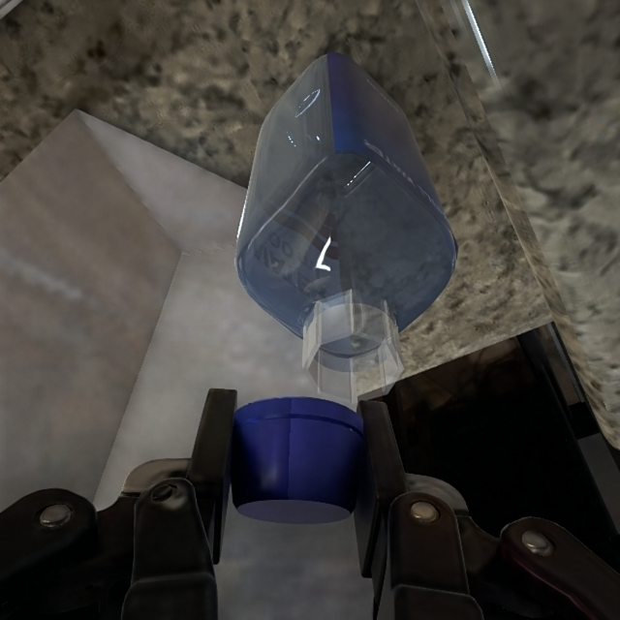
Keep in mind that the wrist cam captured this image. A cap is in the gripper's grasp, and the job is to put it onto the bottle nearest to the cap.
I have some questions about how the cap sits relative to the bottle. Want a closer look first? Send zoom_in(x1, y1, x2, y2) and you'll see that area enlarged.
zoom_in(110, 240, 430, 560)
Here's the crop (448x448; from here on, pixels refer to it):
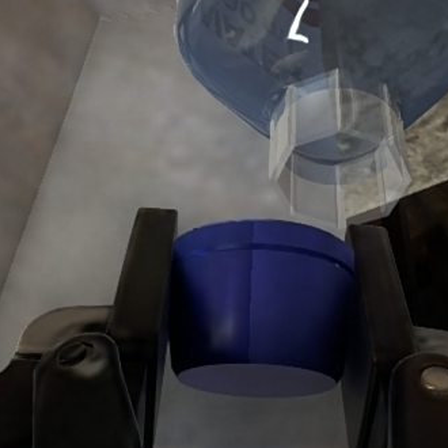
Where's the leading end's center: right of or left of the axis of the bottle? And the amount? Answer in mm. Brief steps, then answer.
Leading end at [262, 251], bottle at [340, 180]
Gap along the axis ≈ 14.5 mm
Pushed straight on, it lands at [265, 191]
Its miss has a component of 74.9 px left
Scale that way ≈ 5.41 px/mm
Offset = 74.9 / 5.41 = 13.8 mm
Final answer: 13.8 mm left
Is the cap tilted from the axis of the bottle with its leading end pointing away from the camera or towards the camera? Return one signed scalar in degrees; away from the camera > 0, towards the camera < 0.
-20
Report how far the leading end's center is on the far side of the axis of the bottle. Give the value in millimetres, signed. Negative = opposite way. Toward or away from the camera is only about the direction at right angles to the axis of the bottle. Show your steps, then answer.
Leading end at [262, 251], bottle at [340, 180]
Gap along the axis ≈ 14.5 mm
Pushed straight on, it lands at [265, 191]
Its miss has a component of 10.5 px away from the camera
Scale that way ≈ 3.88 px/mm
Offset = 10.5 / 3.88 = 2.7 mm
Final answer: 2.7
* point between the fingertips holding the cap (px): [258, 264]
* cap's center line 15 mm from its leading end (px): [258, 340]
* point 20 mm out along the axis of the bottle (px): [345, 266]
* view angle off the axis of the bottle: 44°
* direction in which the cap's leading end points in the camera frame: [0.03, -0.85, 0.52]
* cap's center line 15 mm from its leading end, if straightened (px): [259, 325]
